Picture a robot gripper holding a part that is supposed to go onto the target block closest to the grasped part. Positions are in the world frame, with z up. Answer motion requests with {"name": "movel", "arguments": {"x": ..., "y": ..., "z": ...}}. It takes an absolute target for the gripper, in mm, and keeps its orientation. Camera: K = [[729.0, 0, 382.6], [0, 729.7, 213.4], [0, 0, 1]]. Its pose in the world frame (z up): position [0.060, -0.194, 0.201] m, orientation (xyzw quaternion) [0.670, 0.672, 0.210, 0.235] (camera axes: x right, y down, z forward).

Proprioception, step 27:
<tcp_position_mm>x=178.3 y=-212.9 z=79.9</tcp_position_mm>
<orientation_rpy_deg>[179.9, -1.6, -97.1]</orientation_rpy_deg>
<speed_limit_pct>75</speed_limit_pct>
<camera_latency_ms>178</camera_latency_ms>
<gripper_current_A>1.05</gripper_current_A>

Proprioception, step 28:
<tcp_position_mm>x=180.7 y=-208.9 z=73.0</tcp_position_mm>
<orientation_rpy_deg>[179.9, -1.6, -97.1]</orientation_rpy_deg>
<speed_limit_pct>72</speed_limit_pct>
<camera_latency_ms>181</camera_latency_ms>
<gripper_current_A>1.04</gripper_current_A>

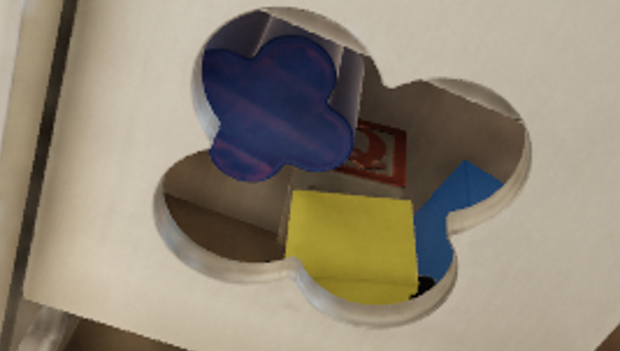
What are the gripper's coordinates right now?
x=180.7 y=-208.9 z=73.0
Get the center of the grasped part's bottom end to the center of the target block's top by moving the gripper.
{"name": "movel", "arguments": {"x": 180.6, "y": -211.7, "z": 64.6}}
